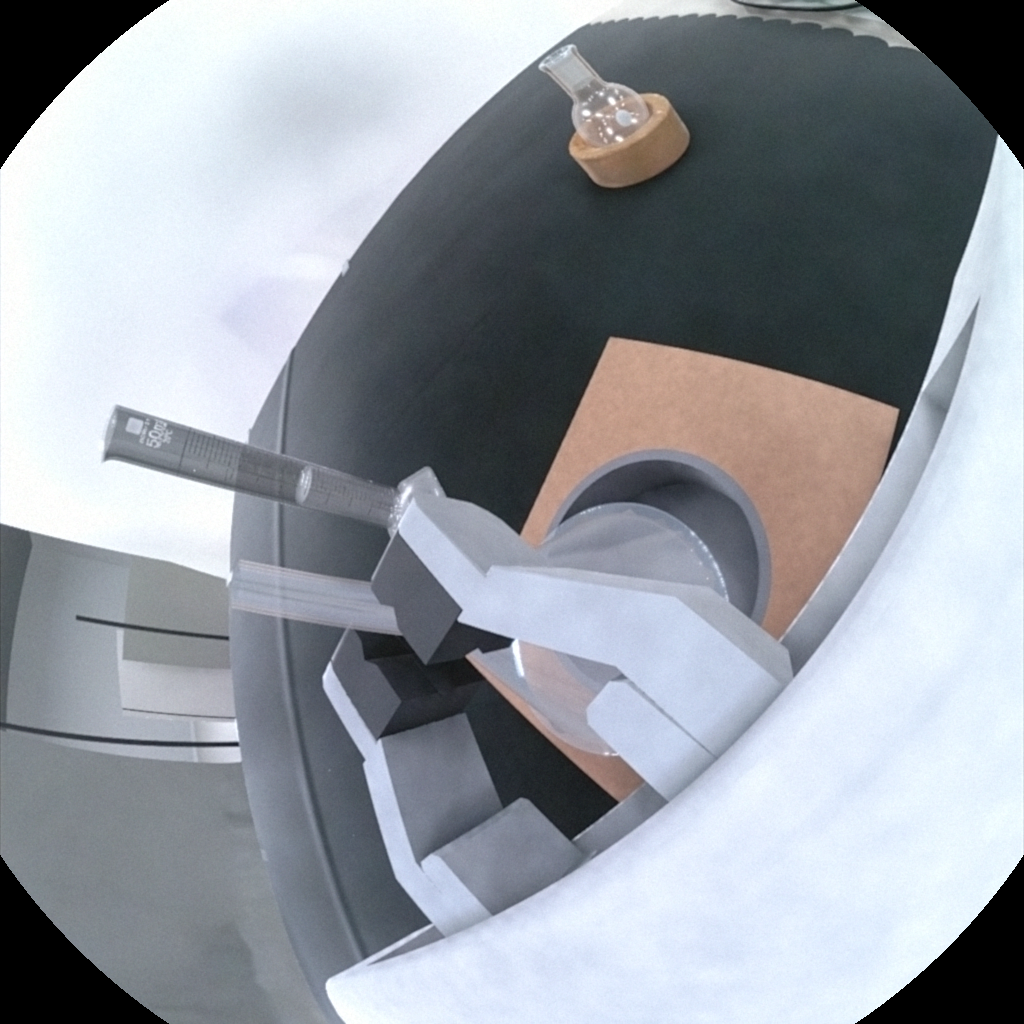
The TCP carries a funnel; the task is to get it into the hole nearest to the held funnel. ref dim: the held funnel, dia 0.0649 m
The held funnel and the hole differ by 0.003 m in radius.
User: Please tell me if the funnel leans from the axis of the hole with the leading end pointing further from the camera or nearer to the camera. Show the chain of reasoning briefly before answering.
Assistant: Leading end at (605, 628)
50 mm back along its center line: (446, 617)
If it were straight, that would be at (449, 628)
The difference has a component of 5.4 px further from the camera
At about 3.98 px/mm, that's 5.4 / 3.98 = 1.4 mm
Its tail end leans asin(1.4 / 50) = 2° that way, so its leading end points nearer to the camera
So: nearer
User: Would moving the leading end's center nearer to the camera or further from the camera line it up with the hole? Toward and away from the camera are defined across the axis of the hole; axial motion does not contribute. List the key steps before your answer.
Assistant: Leading end at (605, 628), hole at (639, 575)
Gap along the axis ≈ 19.9 mm
Pushed straight in, it lands at (638, 627)
Its miss has a component of 3.1 px nearer to the camera
Scale that way ≈ 3.07 px/mm
Offset = 3.1 / 3.07 = 1.0 mm
So: further
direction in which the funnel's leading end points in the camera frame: [0.68, 0.24, 0.69]
